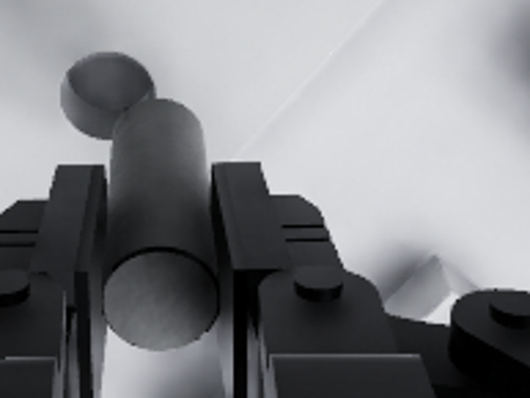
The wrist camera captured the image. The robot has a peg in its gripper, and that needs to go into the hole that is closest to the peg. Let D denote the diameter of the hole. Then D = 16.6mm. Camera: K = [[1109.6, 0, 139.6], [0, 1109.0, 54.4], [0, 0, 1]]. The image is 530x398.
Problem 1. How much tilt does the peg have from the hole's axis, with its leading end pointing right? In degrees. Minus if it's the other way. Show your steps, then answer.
Leading end at (158, 139)
30 mm back along its center line: (159, 227)
If it were straight, that would be at (157, 226)
The difference has a component of 1.6 px right
At about 6.98 px/mm, that's 1.6 / 6.98 = 0.2 mm
Its tail end leans asin(0.2 / 30) = 0° that way
=> 0

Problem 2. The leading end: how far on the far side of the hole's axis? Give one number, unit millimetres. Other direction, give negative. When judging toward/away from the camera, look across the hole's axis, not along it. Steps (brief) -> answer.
Leading end at (158, 139), hole at (107, 96)
Gap along the axis ≈ 10.3 mm
Pushed straight in, it lands at (158, 115)
Its miss has a component of 15.9 px farther from the camera
Scale that way ≈ 5.21 px/mm
Offset = 15.9 / 5.21 = 3.1 mm
=> +3.1
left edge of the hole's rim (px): (59, 93)
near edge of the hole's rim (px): (109, 51)
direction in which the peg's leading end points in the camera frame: [0.01, -0.35, 0.94]
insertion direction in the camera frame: [0.02, -0.35, 0.94]
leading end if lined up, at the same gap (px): (104, 119)
